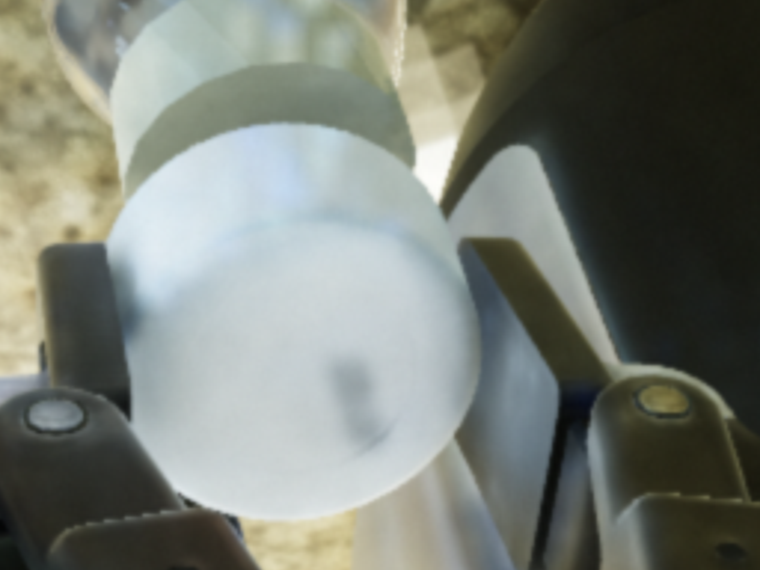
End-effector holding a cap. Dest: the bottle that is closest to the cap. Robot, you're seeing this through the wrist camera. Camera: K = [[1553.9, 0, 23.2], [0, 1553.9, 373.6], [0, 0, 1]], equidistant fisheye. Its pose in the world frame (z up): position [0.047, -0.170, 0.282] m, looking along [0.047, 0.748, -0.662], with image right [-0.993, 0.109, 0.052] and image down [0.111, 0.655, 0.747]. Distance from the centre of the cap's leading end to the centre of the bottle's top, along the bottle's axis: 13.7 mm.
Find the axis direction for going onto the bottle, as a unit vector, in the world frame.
[0.00, 0.00, -1.00]
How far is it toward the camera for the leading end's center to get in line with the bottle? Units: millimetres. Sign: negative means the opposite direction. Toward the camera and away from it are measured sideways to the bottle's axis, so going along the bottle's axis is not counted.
3.2
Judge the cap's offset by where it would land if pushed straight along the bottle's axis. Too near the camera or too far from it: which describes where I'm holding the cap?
Too far from it.
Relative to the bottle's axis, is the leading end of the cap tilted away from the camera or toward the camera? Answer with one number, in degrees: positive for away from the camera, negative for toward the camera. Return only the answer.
15
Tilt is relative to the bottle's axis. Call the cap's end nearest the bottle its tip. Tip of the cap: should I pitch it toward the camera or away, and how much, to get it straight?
Toward, 15°
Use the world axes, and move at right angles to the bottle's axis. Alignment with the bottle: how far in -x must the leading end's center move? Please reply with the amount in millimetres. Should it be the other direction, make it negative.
1.5
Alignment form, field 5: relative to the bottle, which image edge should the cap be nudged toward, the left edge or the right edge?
Right edge
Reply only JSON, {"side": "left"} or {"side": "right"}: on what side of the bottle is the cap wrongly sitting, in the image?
{"side": "left"}
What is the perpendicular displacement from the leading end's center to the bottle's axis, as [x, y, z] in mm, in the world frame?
[-1.5, -3.5, 0.0]
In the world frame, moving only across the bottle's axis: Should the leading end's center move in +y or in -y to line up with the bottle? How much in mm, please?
-y, 3.5 mm
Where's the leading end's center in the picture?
(277,286)
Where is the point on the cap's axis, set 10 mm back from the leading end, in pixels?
(289,332)
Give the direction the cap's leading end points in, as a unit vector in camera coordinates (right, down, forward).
[0.01, -0.55, 0.83]
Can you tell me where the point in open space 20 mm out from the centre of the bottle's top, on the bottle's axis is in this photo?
(300,302)
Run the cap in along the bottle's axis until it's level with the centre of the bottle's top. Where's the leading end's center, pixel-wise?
(258,205)
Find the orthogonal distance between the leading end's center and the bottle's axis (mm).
3.9 mm
